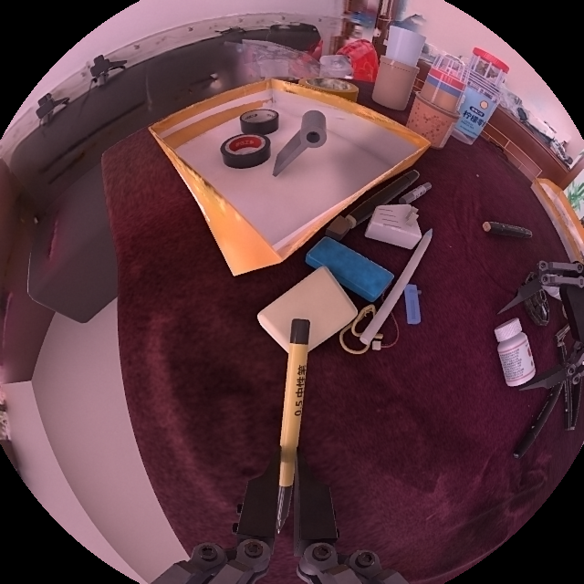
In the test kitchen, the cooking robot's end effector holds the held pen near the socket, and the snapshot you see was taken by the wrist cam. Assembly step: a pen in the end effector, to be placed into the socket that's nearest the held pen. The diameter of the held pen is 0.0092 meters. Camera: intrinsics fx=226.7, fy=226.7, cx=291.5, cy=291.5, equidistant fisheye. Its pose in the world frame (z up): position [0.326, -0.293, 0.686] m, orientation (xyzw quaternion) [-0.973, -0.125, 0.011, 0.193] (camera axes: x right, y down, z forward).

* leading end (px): [301, 319]
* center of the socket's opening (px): [313, 137]
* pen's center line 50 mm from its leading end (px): [292, 416]
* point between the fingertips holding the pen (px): [288, 445]
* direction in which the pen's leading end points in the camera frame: [0.09, -0.98, 0.17]
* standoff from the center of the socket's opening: 170 mm
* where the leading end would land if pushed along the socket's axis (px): [313, 137]
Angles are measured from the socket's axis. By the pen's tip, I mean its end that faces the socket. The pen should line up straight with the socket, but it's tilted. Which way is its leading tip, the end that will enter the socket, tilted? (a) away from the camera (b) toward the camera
b
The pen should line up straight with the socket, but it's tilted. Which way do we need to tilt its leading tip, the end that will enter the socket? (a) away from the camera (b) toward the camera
a
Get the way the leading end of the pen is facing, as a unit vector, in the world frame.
[-0.16, 0.96, 0.22]
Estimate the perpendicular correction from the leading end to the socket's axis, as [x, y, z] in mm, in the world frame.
[0.2, 0.0, -0.4]
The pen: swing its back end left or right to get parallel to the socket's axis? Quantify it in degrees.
right, 1°
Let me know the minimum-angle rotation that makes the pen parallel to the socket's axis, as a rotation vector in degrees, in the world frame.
[-13, -2, 0]
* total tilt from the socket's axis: 13°
